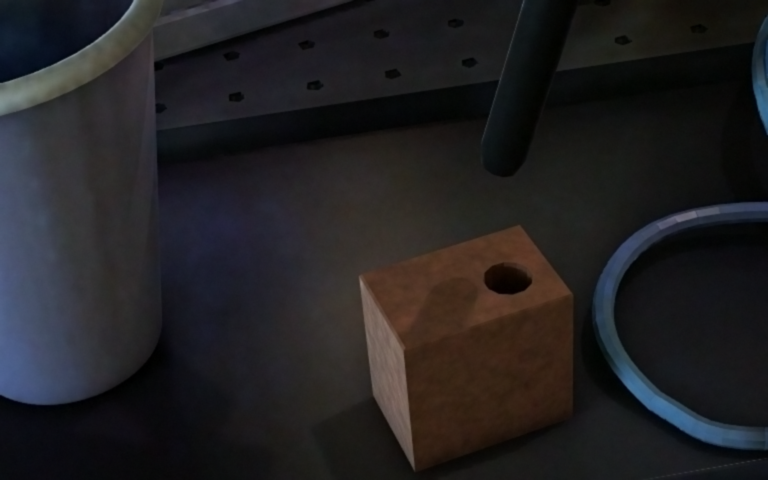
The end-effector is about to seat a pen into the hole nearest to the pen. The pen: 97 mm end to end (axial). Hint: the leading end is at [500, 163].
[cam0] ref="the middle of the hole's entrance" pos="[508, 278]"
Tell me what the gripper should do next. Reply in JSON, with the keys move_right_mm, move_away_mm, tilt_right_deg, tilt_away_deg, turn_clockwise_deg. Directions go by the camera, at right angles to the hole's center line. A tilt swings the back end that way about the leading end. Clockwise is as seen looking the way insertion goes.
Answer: {"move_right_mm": 1.0, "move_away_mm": -4.6, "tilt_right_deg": -15, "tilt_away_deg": 5, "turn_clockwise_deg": 0}
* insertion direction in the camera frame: [0.08, 0.77, 0.63]
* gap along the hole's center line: 30 mm
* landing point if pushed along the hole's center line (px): [503, 265]
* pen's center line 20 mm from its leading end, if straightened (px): [497, 89]
